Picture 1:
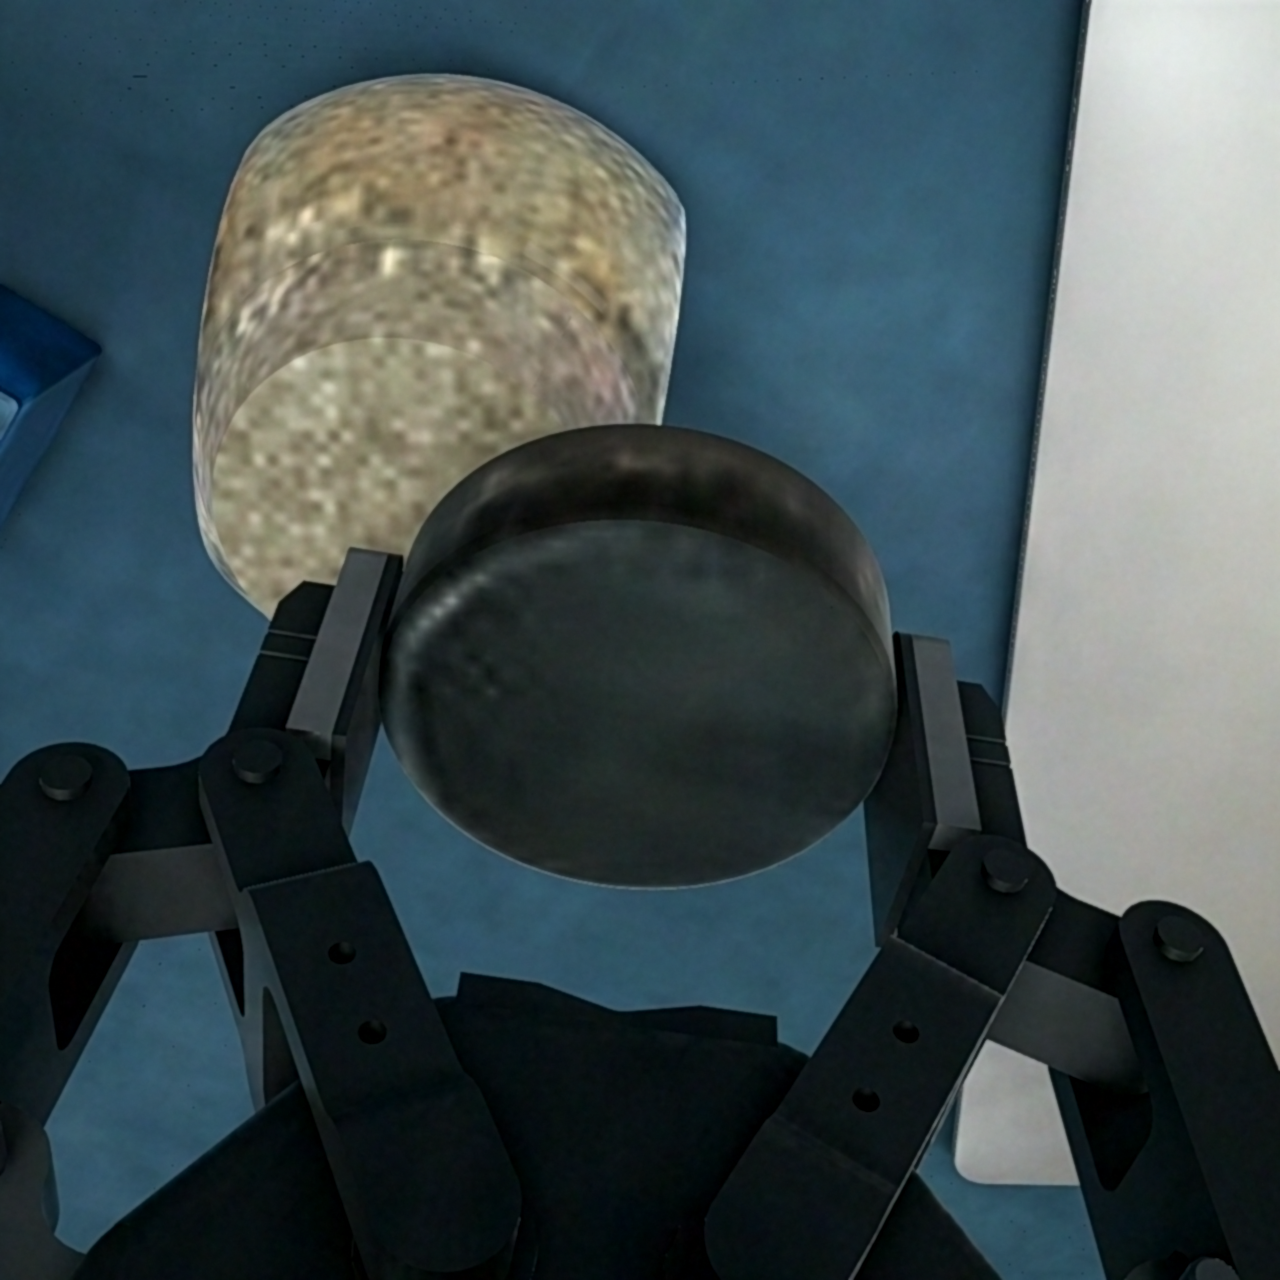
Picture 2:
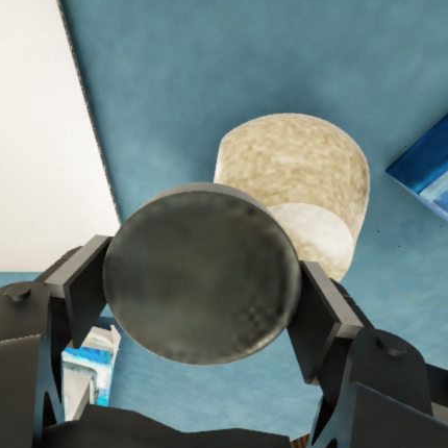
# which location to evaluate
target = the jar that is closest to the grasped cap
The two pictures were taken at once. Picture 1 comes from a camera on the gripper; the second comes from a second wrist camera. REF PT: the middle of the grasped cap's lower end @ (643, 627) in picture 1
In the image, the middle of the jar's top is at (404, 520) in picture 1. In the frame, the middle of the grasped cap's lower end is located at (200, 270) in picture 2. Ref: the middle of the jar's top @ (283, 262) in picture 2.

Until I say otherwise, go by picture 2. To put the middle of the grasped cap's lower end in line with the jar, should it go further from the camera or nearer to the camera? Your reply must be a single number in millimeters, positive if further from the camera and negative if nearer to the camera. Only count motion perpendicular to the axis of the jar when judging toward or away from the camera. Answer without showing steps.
11.2
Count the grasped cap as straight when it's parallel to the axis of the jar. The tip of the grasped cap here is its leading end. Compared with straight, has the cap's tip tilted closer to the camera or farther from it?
Farther from the camera.
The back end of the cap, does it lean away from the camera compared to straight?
No
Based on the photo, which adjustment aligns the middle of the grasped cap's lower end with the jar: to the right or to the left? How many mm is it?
Right, 33.2 mm
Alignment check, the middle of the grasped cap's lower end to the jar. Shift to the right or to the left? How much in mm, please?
Right, 33.2 mm
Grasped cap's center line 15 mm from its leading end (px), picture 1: (636, 704)
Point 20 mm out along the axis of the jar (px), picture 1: (381, 589)
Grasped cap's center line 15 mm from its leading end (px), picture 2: (198, 289)
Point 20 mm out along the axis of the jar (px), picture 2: (291, 292)
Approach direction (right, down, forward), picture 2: [0.14, -0.61, 0.78]
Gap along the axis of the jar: 16.5 mm
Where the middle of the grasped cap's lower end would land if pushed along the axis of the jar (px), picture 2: (203, 248)
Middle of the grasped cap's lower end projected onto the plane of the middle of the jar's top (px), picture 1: (645, 568)
